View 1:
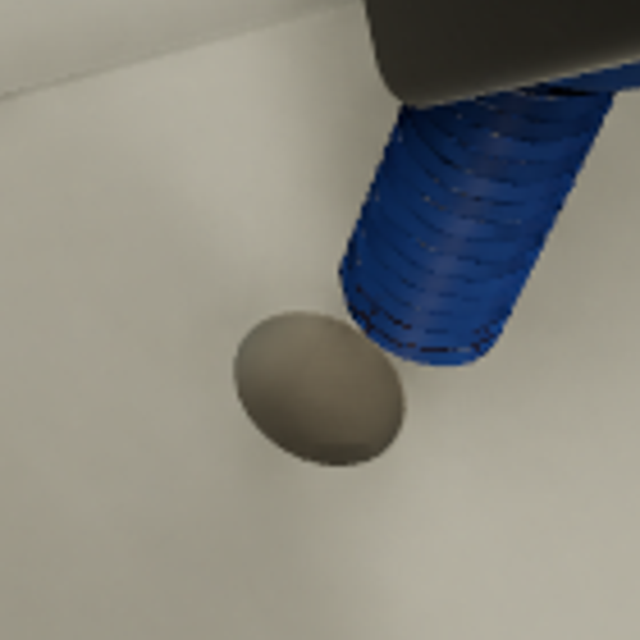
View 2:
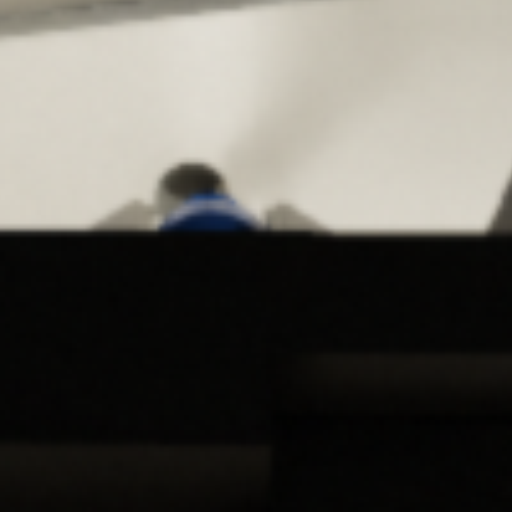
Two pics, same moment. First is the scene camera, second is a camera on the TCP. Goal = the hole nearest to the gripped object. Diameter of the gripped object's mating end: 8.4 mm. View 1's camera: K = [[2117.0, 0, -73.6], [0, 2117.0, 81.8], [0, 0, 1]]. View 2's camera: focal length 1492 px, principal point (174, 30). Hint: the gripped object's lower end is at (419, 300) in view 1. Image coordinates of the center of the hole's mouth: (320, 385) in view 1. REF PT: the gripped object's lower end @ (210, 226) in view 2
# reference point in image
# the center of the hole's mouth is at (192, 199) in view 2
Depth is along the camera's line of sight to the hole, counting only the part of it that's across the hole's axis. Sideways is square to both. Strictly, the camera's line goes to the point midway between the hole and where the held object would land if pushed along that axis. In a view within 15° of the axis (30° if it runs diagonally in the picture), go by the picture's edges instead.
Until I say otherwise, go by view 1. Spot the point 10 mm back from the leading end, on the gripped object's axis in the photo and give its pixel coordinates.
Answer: (479, 157)
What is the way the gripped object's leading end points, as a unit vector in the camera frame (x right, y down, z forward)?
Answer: [-0.11, 0.72, 0.68]
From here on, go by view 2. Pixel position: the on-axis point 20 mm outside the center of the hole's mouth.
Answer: (194, 253)
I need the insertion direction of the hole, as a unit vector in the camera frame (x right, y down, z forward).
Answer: [0.00, -0.19, 0.98]
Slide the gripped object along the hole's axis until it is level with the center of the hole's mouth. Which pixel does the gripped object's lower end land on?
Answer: (208, 204)
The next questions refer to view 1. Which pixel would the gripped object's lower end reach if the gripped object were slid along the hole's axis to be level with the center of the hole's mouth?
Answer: (359, 389)
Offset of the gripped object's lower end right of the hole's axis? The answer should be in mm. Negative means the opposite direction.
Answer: +1.8
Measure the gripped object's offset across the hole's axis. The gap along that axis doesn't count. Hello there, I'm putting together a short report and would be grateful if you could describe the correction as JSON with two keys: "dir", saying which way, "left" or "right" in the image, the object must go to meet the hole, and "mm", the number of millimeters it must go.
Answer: {"dir": "left", "mm": 1.8}
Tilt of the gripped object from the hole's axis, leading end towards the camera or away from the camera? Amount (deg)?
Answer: Towards, 3.7°
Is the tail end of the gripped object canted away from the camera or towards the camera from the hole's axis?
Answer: Away
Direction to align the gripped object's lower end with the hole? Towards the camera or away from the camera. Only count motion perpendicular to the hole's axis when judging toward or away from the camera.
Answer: Towards
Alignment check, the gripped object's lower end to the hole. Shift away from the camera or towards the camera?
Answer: Towards
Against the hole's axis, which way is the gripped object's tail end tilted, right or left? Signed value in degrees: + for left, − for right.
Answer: +7.4
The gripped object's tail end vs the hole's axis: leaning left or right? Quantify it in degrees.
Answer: Left, 7.4°
